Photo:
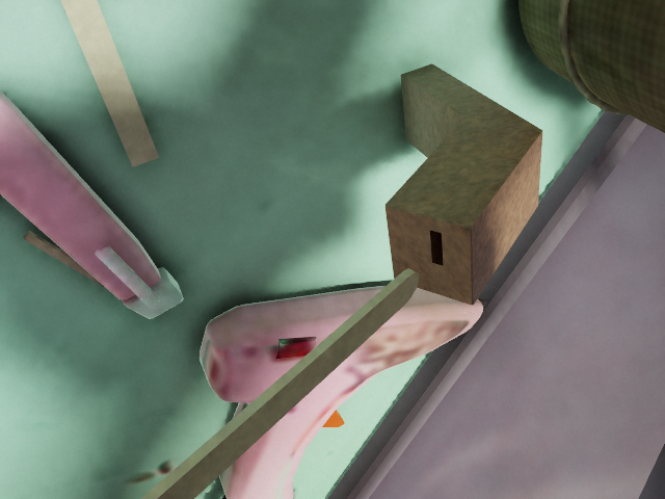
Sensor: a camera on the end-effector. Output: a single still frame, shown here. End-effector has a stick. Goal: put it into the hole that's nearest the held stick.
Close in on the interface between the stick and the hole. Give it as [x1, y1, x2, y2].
[270, 170, 530, 430]
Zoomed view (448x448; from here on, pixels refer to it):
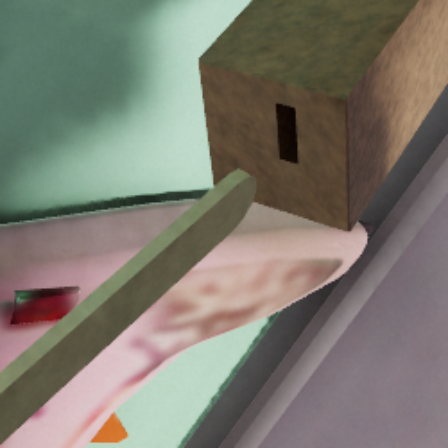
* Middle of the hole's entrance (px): [287, 134]
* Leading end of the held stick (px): [250, 185]
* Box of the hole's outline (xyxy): [275, 102, 298, 164]
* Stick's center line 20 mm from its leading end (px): [159, 266]
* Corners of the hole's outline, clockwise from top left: [275, 102], [295, 107], [298, 164], [279, 158]
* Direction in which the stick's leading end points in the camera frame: [0.65, -0.49, 0.58]
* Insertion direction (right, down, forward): [0.55, -0.59, 0.59]
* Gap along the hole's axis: 13.7 mm
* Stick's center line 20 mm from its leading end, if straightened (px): [175, 283]
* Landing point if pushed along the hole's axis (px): [295, 126]

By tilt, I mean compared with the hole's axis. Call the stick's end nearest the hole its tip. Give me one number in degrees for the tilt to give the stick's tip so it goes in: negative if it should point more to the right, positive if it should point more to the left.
+8°

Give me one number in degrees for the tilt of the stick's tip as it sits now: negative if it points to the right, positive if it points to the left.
-8°

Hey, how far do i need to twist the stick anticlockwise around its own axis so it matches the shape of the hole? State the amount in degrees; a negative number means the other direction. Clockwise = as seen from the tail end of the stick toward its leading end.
10

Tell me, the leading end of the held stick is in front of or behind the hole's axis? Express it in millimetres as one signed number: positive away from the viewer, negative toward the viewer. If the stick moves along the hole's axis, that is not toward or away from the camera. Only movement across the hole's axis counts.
-2.4

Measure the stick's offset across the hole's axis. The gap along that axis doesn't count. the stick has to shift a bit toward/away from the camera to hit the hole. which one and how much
away, 2.4 mm

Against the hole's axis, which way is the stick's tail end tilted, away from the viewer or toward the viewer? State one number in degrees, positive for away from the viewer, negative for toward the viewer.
-1

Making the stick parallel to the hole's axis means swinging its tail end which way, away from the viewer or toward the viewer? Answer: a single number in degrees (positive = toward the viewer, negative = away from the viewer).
-1
